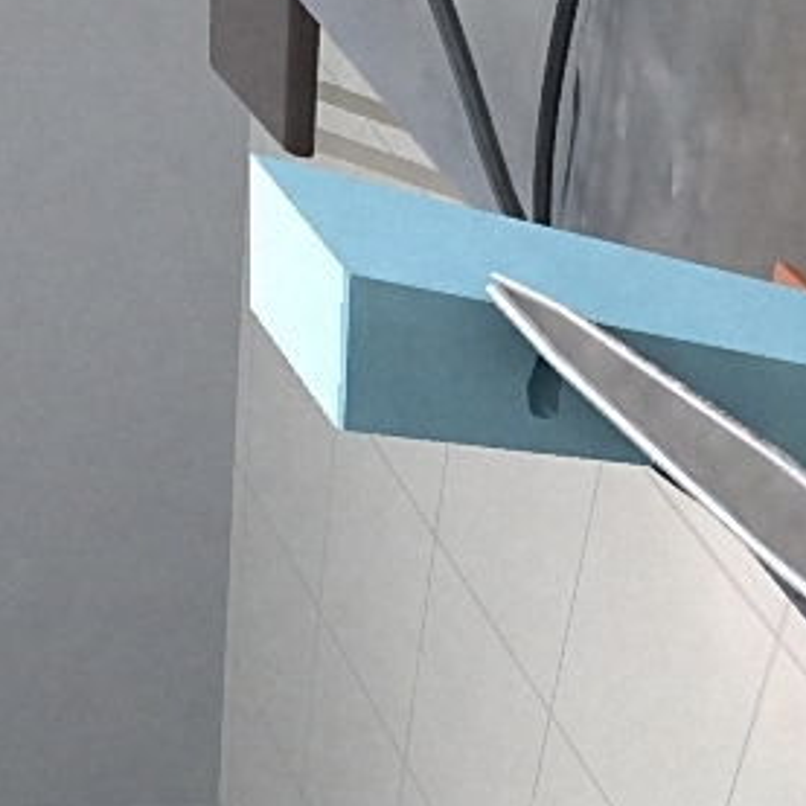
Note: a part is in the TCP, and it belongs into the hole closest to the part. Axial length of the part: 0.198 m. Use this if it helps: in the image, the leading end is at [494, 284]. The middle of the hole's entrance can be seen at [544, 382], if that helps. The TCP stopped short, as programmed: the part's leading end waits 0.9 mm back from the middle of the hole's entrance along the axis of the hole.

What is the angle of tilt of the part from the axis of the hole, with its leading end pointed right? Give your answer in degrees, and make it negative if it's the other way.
-7
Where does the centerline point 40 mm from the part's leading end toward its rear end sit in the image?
[743, 487]
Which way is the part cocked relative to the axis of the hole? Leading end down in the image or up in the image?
Up
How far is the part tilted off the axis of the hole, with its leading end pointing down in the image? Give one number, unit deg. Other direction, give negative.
-5
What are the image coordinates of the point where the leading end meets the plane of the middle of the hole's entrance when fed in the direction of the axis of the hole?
[491, 281]
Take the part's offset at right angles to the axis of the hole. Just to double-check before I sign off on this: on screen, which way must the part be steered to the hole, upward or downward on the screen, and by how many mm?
Downward, 11 mm
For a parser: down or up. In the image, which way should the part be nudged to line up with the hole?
down
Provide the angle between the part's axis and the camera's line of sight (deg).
33°
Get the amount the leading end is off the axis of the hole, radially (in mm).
11 mm
